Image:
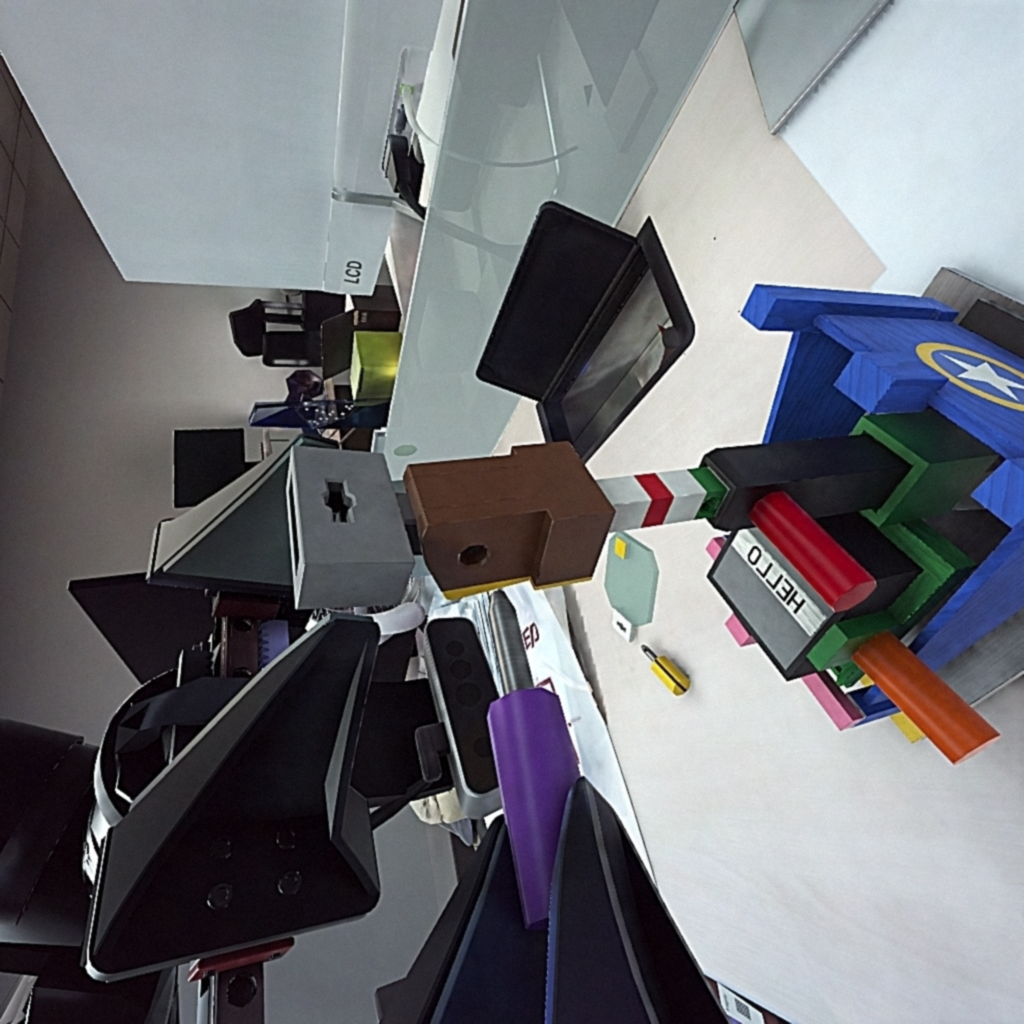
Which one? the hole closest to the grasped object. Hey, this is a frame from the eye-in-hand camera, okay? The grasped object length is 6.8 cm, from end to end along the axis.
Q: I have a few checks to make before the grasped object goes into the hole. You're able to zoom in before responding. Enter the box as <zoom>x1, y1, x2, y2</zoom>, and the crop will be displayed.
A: <zoom>390, 520, 600, 730</zoom>
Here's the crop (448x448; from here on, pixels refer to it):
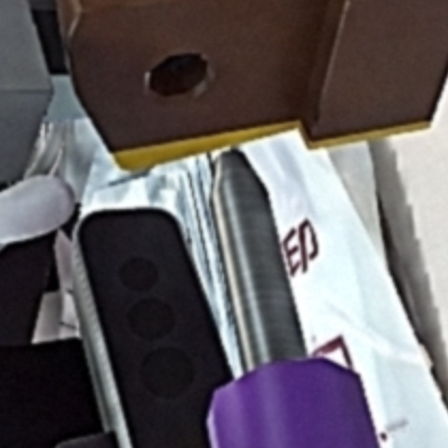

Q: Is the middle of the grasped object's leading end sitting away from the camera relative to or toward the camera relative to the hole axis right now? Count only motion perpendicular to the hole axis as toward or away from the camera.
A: Away

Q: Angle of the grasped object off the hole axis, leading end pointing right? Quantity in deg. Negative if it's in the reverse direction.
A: 8

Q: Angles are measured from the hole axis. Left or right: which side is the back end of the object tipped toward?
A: Left

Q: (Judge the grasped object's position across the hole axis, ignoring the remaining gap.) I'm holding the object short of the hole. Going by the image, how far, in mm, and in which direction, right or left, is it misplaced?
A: 2 mm, right

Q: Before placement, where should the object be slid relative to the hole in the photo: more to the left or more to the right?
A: It should be slid more to the left.
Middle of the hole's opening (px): (179, 79)
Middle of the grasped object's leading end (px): (229, 157)
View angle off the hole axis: 51°
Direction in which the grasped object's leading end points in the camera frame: [-0.20, -0.70, 0.69]
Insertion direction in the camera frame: [-0.33, -0.66, 0.67]
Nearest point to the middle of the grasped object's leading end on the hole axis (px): (206, 148)
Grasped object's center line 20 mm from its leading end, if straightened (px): (287, 300)
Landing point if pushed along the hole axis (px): (201, 89)
